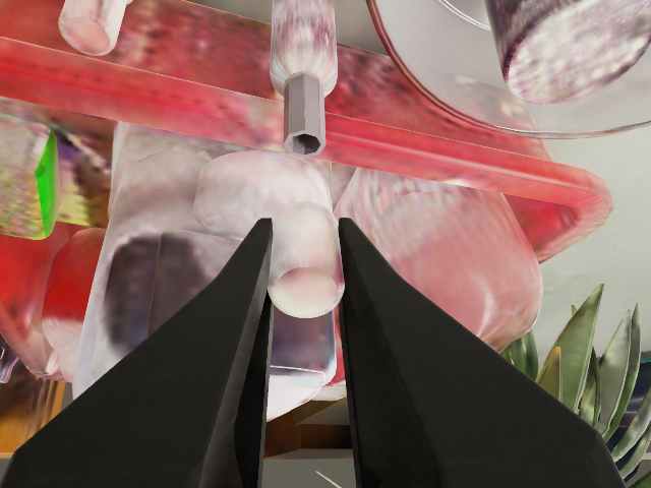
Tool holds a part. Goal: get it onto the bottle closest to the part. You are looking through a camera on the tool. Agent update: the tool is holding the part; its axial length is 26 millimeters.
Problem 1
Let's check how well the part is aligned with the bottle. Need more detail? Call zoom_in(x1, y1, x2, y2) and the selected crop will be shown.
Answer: zoom_in(150, 30, 530, 410)
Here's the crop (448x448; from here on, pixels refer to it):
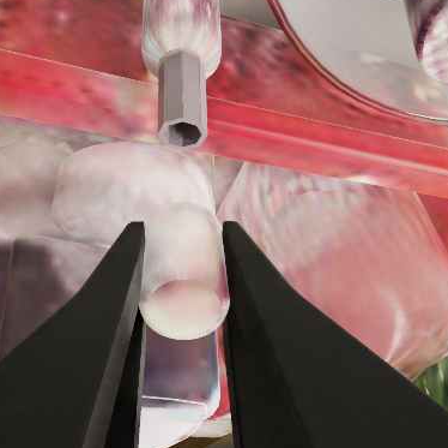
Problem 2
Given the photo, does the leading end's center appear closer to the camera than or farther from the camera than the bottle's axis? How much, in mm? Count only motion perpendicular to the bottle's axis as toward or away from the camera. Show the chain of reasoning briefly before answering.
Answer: Leading end at (184, 233), bottle at (182, 134)
Gap along the axis ≈ 31.9 mm
Pushed straight on, it lands at (183, 121)
Its miss has a component of 13.4 px closer to the camera
Scale that way ≈ 2.65 px/mm
Offset = 13.4 / 2.65 = 5.1 mm
So: Closer, 5.1 mm
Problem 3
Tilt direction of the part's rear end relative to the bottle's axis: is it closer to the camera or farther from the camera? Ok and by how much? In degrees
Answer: Closer, 28°
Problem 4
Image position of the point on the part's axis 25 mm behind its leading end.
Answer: (184, 305)
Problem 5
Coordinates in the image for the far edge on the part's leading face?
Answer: (184, 264)
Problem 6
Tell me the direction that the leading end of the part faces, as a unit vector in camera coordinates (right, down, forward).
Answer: [-0.03, -0.56, 0.83]
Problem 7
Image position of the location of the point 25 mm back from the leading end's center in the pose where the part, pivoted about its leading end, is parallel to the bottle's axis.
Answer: (186, 341)
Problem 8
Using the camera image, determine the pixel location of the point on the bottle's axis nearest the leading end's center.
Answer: (183, 244)
